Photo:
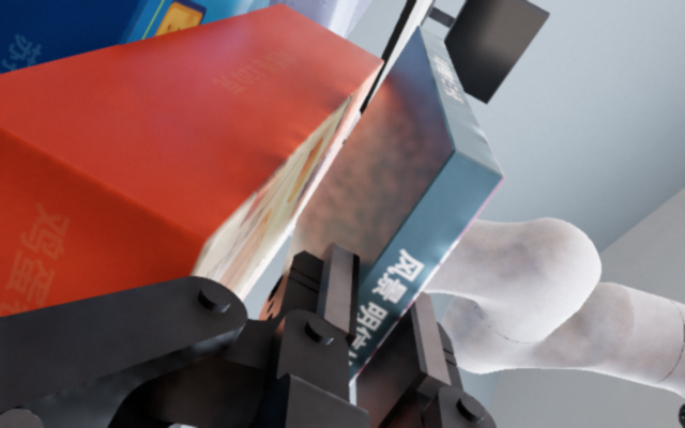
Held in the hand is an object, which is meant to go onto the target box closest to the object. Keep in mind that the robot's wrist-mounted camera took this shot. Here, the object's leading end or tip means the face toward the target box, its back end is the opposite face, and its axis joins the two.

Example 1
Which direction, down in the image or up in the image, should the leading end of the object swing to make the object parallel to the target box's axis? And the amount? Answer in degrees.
0.3 degrees down

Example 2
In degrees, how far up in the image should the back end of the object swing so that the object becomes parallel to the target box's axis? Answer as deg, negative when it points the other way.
+0.3

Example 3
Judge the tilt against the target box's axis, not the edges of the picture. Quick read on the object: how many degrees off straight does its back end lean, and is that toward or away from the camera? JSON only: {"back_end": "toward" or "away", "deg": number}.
{"back_end": "away", "deg": 9.9}

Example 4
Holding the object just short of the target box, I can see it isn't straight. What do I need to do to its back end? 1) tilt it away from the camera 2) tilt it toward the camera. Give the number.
2

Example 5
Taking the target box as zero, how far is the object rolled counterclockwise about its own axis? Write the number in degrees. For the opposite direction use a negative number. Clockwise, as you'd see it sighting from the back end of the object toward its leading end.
-1.0

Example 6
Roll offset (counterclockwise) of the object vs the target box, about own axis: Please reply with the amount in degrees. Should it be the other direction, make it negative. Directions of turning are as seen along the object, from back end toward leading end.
-1.0

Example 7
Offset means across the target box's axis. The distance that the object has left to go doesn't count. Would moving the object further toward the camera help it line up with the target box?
No

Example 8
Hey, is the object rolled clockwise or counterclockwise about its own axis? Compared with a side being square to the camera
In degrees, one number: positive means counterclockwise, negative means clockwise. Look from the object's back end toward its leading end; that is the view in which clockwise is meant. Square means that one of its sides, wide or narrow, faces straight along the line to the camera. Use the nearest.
+21.5
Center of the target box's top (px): (283, 217)
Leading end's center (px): (343, 198)
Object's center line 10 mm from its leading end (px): (370, 213)
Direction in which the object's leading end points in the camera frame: [-0.86, -0.48, -0.17]
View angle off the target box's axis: 85.5 degrees
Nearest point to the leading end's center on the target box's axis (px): (322, 238)
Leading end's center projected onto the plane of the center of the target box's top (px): (299, 173)
